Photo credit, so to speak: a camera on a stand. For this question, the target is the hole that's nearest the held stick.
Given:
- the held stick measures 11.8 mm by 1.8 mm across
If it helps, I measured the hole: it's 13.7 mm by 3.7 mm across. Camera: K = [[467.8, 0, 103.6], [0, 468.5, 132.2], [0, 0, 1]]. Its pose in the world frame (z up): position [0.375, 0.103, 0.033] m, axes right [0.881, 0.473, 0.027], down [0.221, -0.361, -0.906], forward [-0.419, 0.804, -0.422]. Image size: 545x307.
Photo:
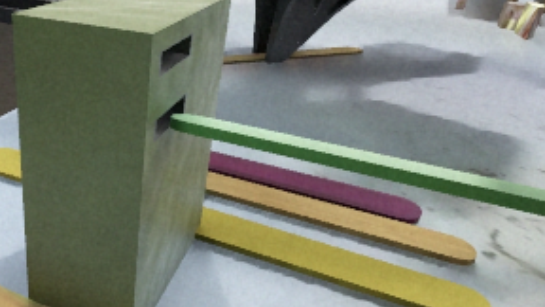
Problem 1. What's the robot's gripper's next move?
Roll the held stick 16.3° counterclockwise, as seen from its rear end. Then guide it straight in.
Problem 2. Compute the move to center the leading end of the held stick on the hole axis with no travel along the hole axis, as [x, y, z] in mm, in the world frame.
[0.0, -0.4, 0.6]
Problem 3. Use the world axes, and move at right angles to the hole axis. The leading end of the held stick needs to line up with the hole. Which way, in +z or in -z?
+z
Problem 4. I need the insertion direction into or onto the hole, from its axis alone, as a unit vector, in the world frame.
[-1.00, 0.00, 0.00]
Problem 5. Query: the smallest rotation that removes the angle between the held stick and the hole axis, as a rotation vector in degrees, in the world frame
[0, 1, 1]
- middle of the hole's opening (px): (171,116)
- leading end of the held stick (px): (172,119)
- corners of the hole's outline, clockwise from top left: (156,120), (185,94), (183,113), (155,141)
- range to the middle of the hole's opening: 8.1 cm
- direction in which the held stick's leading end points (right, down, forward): [-0.87, -0.22, 0.44]
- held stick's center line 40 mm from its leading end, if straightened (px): (447,180)
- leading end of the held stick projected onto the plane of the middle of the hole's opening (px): (171,119)
